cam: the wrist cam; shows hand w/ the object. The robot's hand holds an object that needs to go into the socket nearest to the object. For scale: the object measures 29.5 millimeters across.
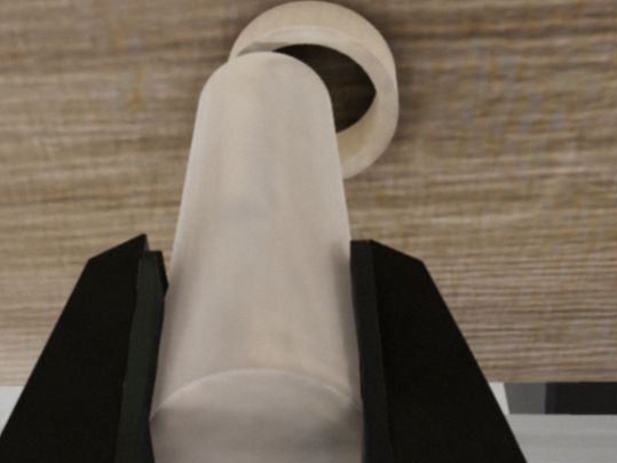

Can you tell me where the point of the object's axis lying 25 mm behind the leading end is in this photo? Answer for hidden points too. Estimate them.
(264, 171)

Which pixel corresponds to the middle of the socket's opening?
(306, 109)

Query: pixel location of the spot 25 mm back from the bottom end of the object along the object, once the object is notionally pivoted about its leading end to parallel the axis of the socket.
(251, 173)

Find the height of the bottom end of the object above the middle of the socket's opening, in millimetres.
5.1

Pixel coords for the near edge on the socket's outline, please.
(318, 44)

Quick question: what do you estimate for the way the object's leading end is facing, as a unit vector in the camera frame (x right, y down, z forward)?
[0.03, -0.42, 0.91]

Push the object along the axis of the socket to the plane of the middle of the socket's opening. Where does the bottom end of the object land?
(267, 101)

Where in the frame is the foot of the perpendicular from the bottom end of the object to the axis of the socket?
(305, 120)

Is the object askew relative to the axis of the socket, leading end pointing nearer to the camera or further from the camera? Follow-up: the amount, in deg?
2° further

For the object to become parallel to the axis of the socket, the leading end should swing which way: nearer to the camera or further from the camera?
nearer
